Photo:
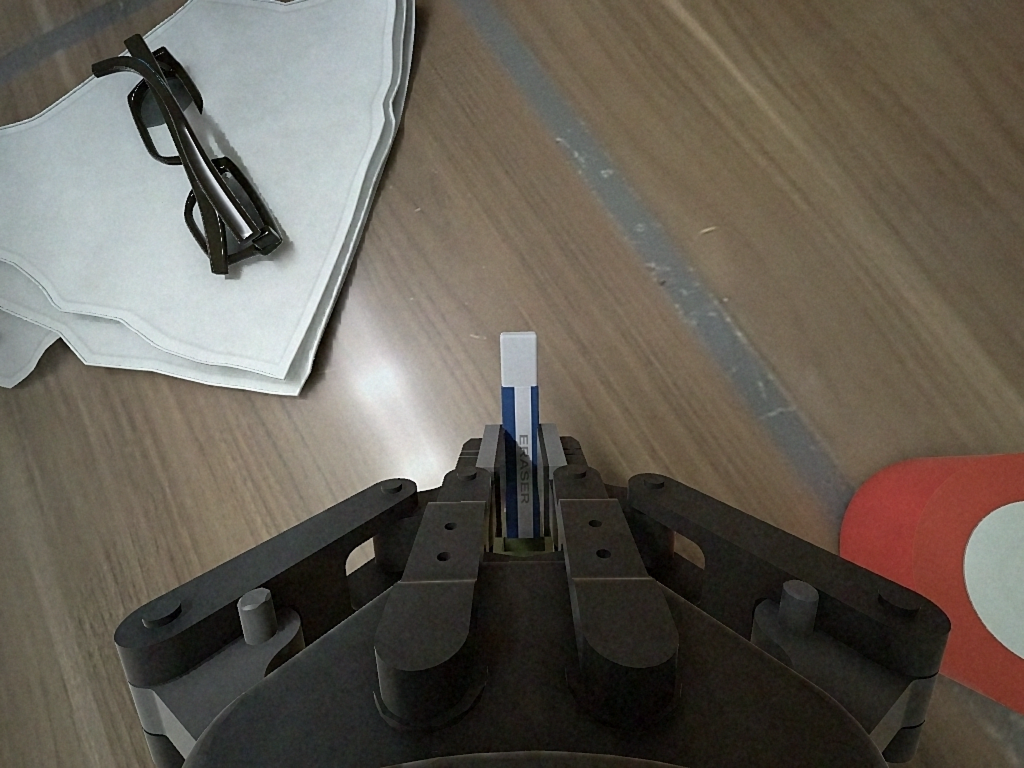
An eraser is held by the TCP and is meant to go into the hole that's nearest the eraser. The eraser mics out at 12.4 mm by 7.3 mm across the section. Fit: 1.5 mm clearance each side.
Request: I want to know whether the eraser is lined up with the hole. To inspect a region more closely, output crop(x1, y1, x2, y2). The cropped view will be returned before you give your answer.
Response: crop(440, 430, 610, 600)
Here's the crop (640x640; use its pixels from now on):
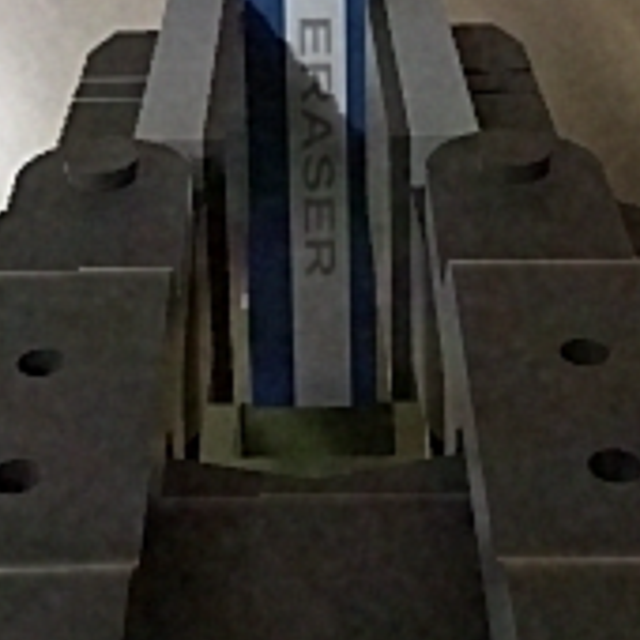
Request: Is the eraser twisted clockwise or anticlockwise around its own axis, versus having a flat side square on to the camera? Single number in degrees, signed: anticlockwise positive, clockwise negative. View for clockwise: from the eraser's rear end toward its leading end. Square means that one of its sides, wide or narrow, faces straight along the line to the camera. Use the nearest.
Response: 0.6
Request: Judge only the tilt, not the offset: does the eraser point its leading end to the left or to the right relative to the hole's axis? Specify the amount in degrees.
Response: Left, 1.0 degrees
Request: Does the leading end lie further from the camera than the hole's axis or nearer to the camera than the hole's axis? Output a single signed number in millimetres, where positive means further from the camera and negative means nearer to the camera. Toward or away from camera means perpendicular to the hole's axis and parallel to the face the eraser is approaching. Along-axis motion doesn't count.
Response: 5
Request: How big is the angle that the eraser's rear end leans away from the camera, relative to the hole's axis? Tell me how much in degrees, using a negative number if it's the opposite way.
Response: -6.8
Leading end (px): [313, 387]
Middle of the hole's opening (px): [314, 428]
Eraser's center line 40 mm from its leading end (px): [304, 11]
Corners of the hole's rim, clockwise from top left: [239, 402], [395, 401], [396, 456], [230, 458]
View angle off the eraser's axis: 55.6 degrees
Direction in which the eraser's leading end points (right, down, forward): [0.03, 0.96, 0.27]
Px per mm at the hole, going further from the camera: 5.3
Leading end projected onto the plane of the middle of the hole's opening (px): [314, 404]
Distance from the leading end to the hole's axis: 5 mm
